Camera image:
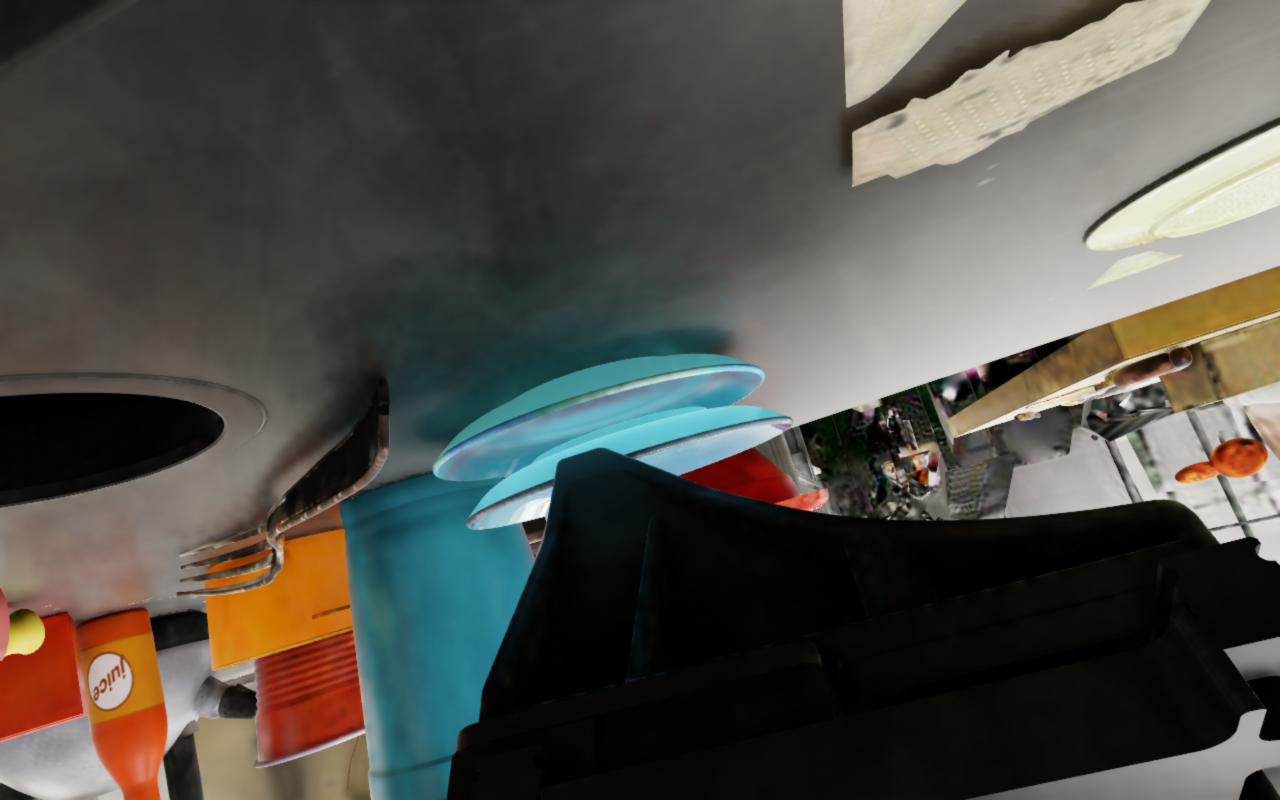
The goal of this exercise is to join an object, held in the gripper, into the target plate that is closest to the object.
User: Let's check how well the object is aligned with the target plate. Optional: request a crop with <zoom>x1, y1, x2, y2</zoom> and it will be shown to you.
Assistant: <zoom>400, 140, 950, 690</zoom>
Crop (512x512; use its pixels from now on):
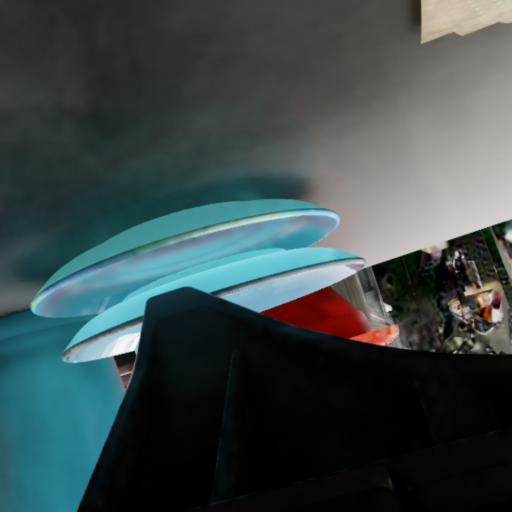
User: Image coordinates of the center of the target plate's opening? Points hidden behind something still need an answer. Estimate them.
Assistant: [189, 269]
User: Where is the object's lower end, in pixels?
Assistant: [205, 277]
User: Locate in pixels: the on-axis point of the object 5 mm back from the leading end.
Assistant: [209, 291]
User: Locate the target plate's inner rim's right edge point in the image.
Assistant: [332, 226]
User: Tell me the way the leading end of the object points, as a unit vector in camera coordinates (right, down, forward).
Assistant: [-0.30, -0.94, 0.18]
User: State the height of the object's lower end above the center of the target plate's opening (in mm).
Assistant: 3.0 mm
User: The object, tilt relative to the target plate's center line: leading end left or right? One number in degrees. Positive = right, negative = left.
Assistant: -0.9
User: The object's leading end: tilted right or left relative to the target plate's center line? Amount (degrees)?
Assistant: Left, 0.9°
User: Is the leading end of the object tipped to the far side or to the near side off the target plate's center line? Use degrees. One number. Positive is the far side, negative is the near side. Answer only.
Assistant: -0.3
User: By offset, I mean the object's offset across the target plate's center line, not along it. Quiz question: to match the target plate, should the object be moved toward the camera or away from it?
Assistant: Toward it
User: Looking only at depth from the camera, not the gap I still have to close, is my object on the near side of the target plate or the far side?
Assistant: It's on the far side.
